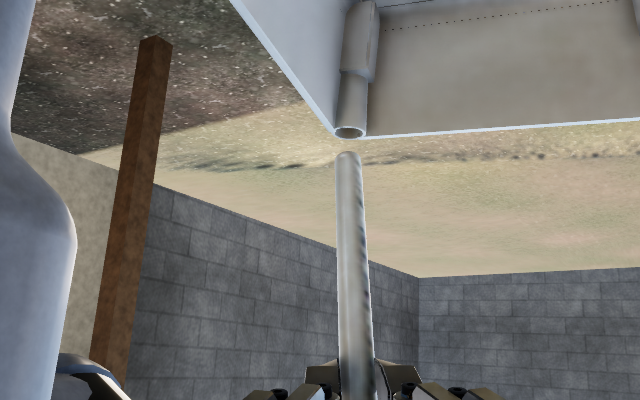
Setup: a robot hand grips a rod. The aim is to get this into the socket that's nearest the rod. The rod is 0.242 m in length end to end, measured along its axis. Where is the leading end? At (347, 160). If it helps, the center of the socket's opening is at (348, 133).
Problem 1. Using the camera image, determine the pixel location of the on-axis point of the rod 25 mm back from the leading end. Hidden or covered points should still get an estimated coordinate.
(349, 193)
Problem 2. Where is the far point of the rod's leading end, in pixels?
(347, 169)
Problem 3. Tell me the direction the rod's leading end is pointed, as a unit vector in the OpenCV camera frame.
[0.00, -0.74, 0.68]
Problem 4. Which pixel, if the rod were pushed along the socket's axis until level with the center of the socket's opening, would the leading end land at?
(348, 143)
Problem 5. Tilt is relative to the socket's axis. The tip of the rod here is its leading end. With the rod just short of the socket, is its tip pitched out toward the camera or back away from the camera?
Back away from the camera
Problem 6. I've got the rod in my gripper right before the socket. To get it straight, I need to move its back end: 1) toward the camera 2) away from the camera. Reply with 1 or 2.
2
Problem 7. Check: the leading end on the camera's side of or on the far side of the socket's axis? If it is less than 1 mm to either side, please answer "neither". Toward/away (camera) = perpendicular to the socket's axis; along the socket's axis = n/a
far side
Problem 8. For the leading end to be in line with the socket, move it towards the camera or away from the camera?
towards
